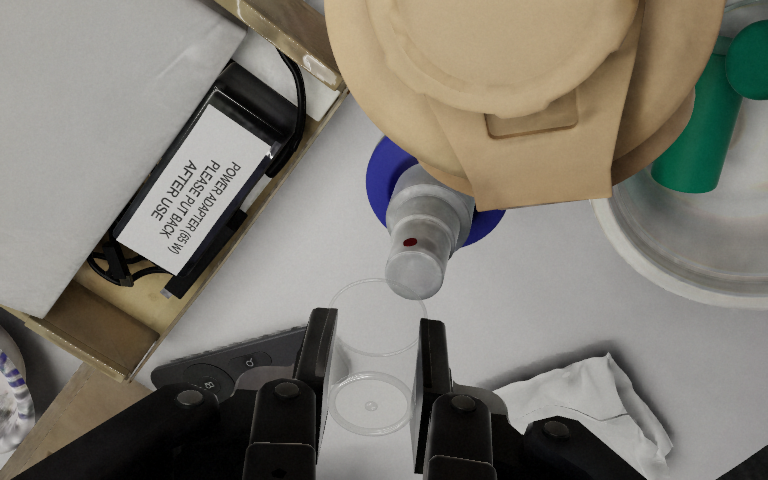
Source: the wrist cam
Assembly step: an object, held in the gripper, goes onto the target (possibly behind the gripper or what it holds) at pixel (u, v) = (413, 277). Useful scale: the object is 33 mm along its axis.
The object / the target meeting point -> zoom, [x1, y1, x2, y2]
[280, 200, 520, 440]
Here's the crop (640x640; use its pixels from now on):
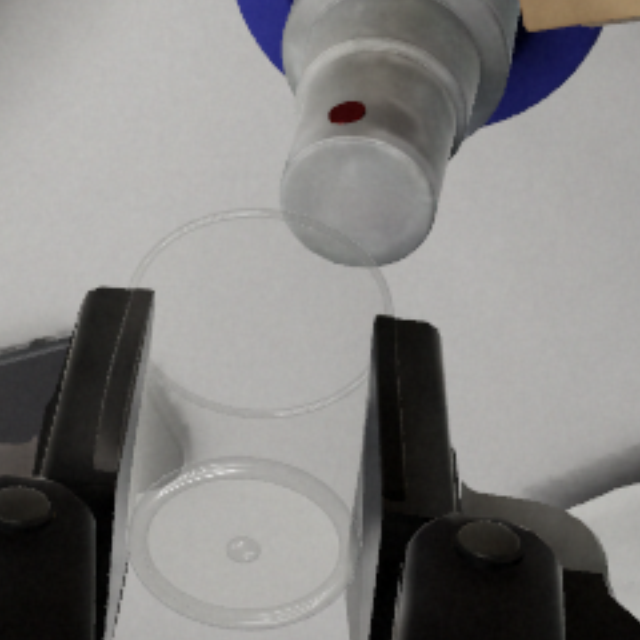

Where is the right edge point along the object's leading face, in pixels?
(390, 339)

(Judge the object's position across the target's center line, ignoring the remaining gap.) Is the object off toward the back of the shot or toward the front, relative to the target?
Toward the back

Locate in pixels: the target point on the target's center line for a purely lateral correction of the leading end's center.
(329, 309)

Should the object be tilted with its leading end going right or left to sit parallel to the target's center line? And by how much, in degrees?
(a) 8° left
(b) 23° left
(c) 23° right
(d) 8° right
d

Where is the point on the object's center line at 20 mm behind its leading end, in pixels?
(250, 449)

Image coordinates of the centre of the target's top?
(356, 205)

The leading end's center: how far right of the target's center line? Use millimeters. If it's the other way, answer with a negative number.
-6.7

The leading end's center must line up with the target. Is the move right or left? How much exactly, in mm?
6.7 mm right

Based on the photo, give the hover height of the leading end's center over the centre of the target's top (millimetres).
18.4

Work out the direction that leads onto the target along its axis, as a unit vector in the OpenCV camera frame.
[0.18, -0.53, 0.83]

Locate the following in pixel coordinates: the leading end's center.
(259, 314)

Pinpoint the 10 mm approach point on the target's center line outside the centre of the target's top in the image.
(341, 260)
